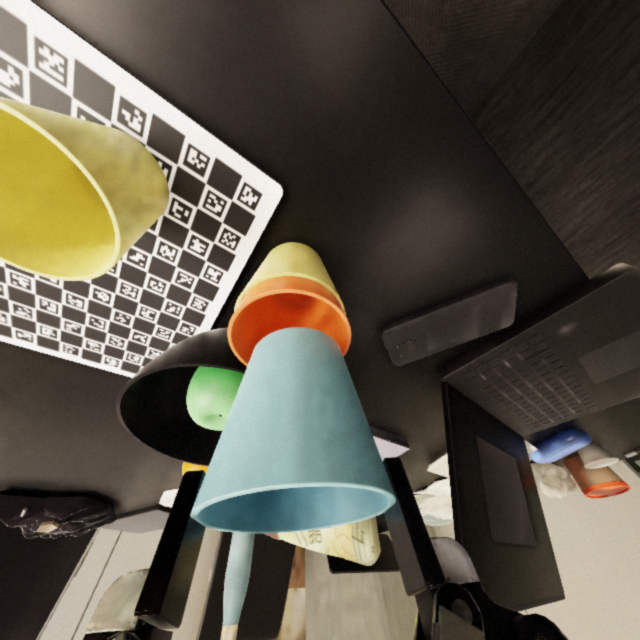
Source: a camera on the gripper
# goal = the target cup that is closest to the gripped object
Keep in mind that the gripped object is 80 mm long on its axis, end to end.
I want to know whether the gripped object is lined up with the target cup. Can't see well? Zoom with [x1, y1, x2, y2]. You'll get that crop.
[150, 240, 540, 630]
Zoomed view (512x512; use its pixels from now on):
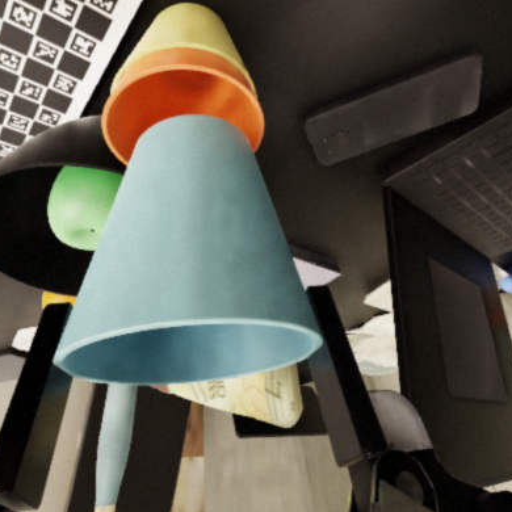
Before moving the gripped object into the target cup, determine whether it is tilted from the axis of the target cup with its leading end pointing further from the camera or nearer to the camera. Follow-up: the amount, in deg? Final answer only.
Nearer, 2 degrees
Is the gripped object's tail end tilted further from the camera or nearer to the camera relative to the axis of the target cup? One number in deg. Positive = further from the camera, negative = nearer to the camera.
+2
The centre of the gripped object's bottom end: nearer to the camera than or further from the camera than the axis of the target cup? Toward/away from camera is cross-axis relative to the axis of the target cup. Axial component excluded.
Further
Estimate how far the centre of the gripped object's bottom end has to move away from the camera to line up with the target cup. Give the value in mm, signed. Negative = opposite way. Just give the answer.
-11.1
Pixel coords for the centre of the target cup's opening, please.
x=185, y=133
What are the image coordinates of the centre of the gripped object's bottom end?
x=194, y=154
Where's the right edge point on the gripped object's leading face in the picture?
x=250, y=155
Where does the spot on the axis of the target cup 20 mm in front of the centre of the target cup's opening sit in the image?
x=183, y=165
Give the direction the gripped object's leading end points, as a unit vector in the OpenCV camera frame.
[-0.07, -0.65, 0.76]
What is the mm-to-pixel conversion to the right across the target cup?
2.1
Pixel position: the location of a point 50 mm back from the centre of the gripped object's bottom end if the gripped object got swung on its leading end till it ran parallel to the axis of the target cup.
x=192, y=255
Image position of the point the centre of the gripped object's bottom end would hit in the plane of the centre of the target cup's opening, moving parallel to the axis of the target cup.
x=194, y=149
